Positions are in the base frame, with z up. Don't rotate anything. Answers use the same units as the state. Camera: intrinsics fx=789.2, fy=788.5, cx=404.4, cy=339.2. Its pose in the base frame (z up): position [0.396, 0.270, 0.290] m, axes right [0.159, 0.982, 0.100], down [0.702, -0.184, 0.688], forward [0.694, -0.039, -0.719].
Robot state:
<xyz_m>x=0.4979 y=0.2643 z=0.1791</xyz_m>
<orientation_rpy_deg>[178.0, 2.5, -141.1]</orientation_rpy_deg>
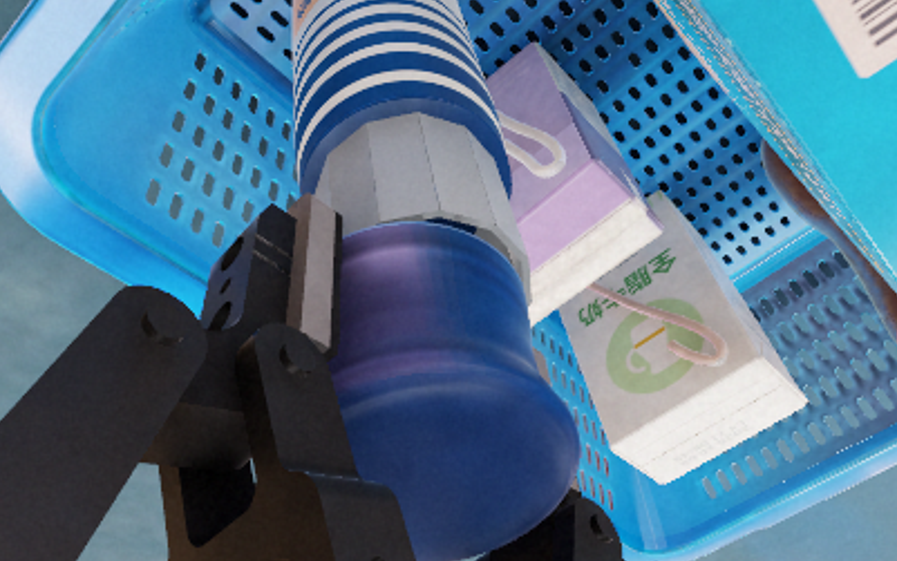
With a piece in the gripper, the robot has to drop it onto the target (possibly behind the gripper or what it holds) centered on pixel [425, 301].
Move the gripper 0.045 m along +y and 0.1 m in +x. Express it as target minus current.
x=0.1000 y=0.0450 z=0.0000

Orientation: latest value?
[178.0, 2.5, -141.1]
